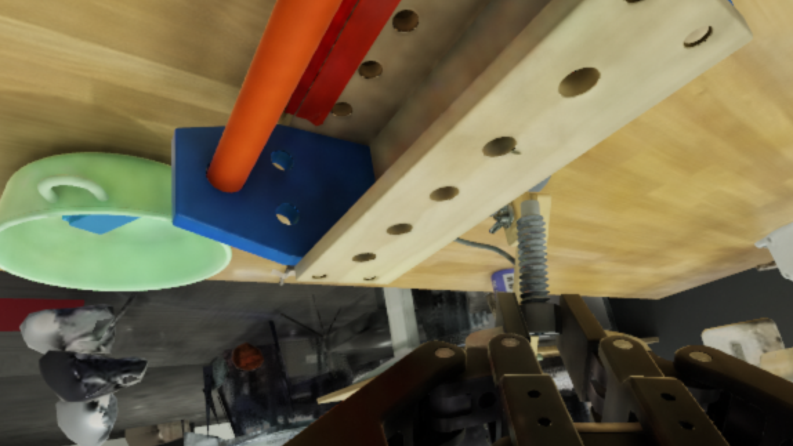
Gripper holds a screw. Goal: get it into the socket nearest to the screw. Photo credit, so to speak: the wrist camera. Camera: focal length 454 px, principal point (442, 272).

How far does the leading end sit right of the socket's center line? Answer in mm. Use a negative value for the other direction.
6
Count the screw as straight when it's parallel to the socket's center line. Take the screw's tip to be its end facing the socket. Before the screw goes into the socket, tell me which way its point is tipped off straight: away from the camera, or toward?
Toward
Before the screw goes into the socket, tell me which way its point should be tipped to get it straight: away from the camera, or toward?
Away
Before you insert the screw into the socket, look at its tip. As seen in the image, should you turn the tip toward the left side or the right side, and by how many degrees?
The left side, 12 degrees
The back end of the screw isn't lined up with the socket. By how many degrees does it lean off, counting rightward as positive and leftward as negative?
-12°
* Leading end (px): (529, 202)
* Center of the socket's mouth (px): (499, 147)
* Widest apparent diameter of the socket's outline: 35 px
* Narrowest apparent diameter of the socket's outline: 18 px
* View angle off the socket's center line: 59°
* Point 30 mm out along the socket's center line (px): (517, 211)
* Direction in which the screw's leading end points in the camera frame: [-0.01, -0.97, 0.22]
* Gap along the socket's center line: 28 mm
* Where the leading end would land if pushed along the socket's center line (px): (512, 140)
